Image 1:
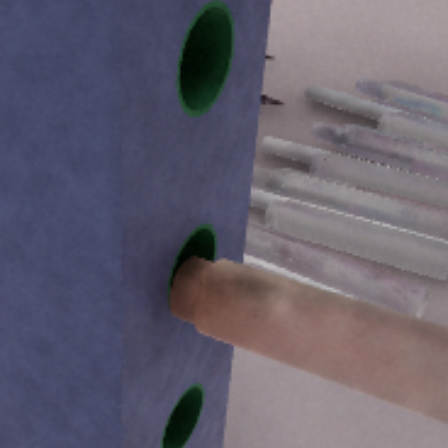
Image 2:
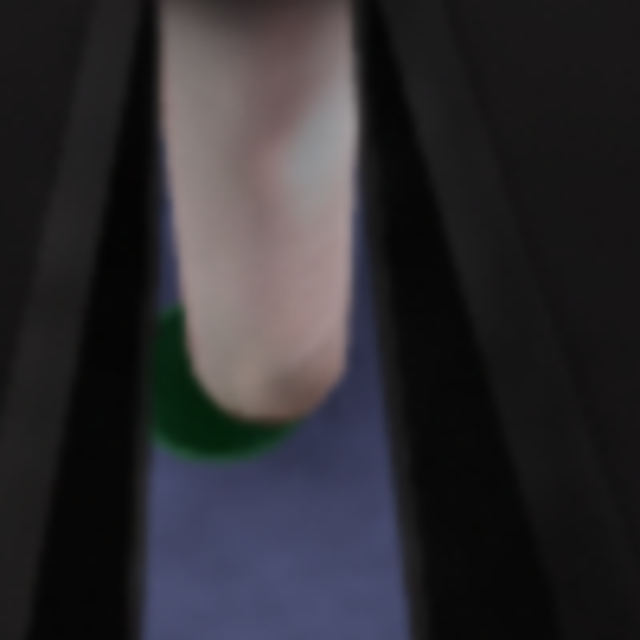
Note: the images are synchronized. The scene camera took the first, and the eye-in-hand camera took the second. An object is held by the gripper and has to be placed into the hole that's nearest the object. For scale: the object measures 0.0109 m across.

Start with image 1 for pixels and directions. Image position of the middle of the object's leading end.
(187, 287)
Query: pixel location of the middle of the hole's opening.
(193, 269)
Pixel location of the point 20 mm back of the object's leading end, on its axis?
(319, 331)
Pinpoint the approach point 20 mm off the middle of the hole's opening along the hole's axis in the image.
(322, 318)
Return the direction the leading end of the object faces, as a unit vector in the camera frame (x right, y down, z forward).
[-0.80, -0.27, 0.53]
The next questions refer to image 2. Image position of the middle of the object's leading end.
(268, 368)
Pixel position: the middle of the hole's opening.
(218, 377)
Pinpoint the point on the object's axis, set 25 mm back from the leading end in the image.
(264, 233)
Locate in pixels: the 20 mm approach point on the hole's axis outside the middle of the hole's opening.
(207, 255)
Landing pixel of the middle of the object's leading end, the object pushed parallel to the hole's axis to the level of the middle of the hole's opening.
(269, 374)
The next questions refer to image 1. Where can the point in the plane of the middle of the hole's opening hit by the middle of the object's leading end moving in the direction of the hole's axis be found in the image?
(180, 284)
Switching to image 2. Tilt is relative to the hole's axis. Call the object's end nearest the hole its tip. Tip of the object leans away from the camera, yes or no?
Yes
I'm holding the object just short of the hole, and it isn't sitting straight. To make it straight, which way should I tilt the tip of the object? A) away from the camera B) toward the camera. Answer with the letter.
B
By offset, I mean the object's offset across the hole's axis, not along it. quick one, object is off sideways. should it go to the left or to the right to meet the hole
to the left
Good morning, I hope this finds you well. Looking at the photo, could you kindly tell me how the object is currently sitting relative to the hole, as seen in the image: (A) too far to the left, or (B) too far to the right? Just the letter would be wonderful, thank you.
B
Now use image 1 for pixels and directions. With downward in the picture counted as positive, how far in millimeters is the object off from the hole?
+2.7 mm
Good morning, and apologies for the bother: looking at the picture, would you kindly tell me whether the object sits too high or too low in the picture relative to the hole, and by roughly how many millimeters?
Too low, by 2.7 mm
